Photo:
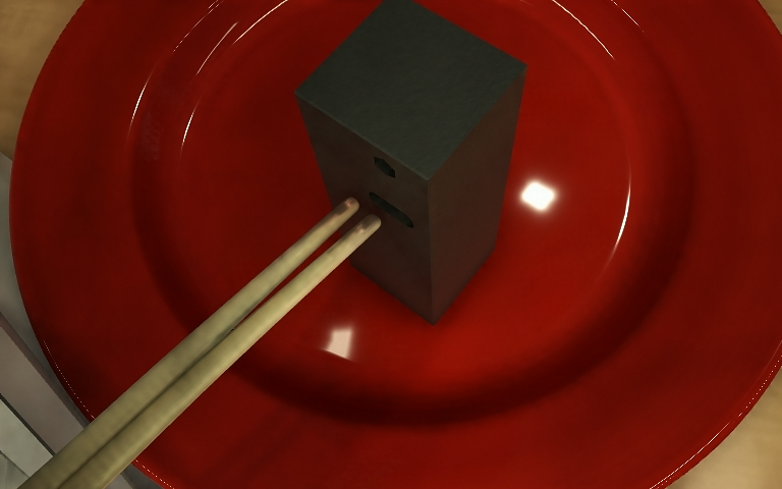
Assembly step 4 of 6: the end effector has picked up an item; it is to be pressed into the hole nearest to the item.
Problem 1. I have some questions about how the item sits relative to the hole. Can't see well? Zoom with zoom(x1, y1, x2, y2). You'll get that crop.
zoom(280, 140, 470, 330)
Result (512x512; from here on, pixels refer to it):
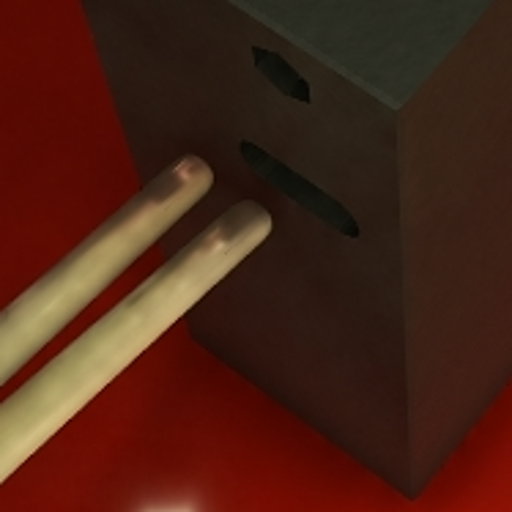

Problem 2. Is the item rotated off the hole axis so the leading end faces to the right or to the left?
Right

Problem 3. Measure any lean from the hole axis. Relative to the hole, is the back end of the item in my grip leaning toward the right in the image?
No

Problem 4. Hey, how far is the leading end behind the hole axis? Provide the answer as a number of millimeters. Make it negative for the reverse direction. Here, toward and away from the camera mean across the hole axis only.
2.8

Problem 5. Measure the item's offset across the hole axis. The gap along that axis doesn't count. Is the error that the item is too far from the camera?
Yes

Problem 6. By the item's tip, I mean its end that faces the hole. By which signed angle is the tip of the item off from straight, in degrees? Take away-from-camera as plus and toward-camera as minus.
+7°

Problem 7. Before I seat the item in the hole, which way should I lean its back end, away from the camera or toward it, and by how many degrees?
Away from the camera, by 7 degrees.
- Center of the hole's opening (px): (298, 189)
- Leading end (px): (232, 188)
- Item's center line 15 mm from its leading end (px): (108, 299)
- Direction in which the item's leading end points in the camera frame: [0.67, -0.64, 0.39]
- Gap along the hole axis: 3.0 mm
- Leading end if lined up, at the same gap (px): (276, 214)
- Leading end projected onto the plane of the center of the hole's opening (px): (253, 163)
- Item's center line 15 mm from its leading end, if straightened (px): (118, 317)
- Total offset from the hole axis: 5.2 mm
